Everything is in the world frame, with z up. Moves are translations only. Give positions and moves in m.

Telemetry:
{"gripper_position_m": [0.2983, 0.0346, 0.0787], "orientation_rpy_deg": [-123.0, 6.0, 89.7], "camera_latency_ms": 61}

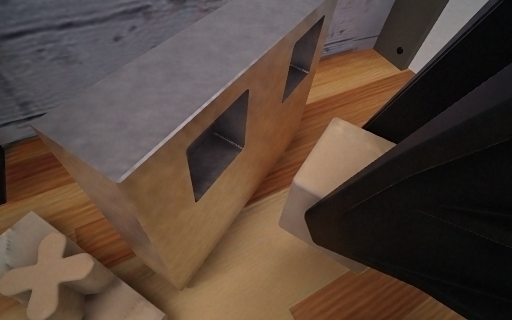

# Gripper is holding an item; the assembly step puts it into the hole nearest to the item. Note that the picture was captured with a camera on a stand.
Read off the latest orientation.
[-123.0, 6.0, 89.7]

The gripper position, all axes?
[0.2983, 0.0346, 0.0787]
